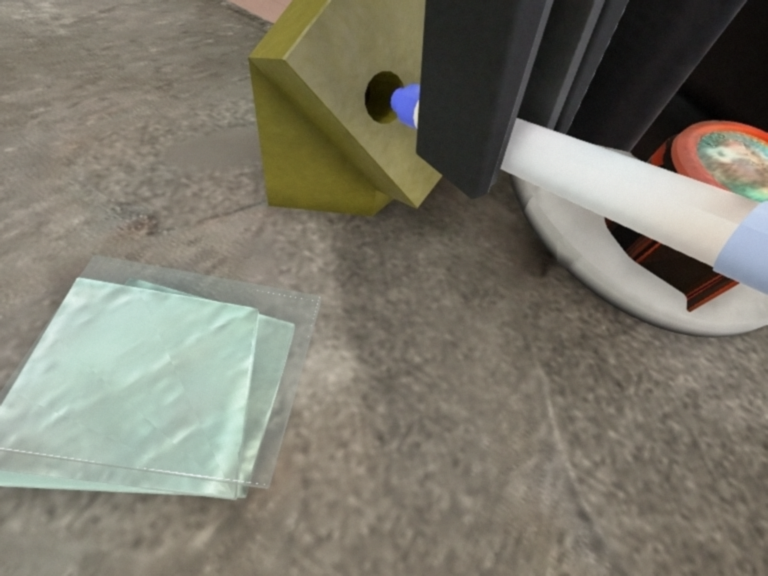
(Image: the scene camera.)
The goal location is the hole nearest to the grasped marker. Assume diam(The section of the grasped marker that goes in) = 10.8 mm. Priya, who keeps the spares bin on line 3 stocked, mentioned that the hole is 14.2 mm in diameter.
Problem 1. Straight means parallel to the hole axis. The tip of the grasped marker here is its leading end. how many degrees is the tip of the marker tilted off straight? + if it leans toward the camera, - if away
+3°
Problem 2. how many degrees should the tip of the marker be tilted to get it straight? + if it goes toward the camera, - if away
-3°
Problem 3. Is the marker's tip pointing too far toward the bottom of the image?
No
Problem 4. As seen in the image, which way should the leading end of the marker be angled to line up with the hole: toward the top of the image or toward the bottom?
bottom
